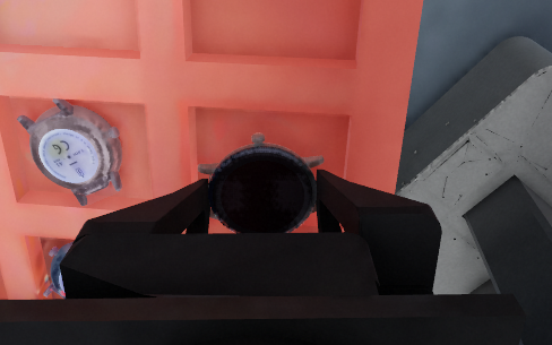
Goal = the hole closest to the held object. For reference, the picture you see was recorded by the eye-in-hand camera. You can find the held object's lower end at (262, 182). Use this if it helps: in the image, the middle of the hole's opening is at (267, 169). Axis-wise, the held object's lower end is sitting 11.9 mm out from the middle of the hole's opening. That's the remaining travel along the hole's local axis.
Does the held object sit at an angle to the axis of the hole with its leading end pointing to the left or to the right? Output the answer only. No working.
left
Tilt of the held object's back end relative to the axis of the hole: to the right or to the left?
right
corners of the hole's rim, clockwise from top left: (186, 104), (352, 114), (341, 228), (192, 216)
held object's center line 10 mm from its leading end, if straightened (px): (259, 195)
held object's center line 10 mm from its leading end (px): (262, 195)
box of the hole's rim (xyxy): [186, 104, 352, 228]
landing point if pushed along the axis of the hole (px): (265, 168)
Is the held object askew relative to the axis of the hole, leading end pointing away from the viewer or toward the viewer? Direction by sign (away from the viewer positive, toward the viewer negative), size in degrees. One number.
2
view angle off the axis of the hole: 30 degrees
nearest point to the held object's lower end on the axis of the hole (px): (263, 183)
